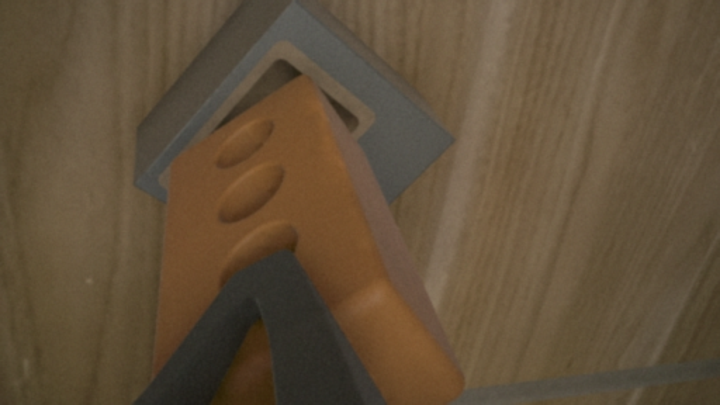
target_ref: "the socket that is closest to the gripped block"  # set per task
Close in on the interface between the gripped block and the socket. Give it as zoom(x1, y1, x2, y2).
zoom(90, 0, 440, 350)
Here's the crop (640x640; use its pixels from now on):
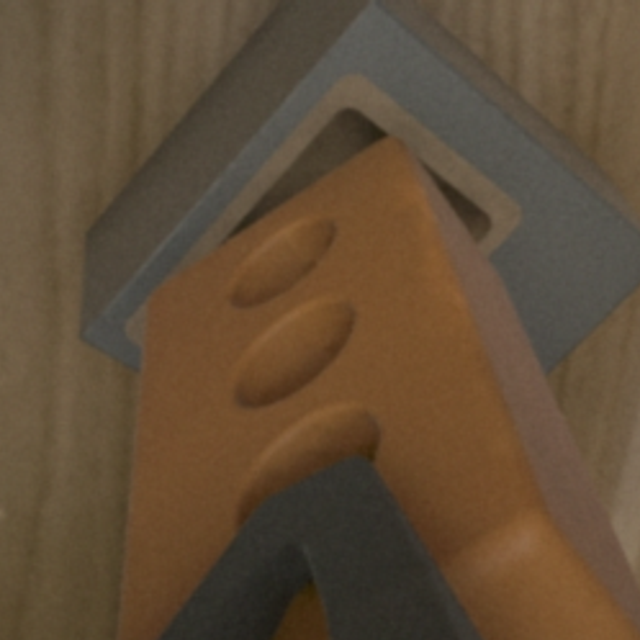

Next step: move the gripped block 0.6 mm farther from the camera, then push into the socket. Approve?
No. Tilt the gripped block's tail end 2 degrees right and 3 degrees farther from the camera, pivoting on its leading end. Twist it 15 degrees counterclockwise, as seen from its tail end. Then make that move, and push it straight in.
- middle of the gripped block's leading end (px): [327, 285]
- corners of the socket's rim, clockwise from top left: [346, 100], [498, 222], [309, 419], [150, 323]
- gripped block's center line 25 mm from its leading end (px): [339, 354]
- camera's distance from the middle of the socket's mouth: 22.8 cm
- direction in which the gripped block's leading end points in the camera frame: [-0.20, -0.52, 0.83]
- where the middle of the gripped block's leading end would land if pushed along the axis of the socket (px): [323, 270]
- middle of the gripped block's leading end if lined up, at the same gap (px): [330, 287]
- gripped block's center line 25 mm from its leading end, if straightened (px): [347, 358]
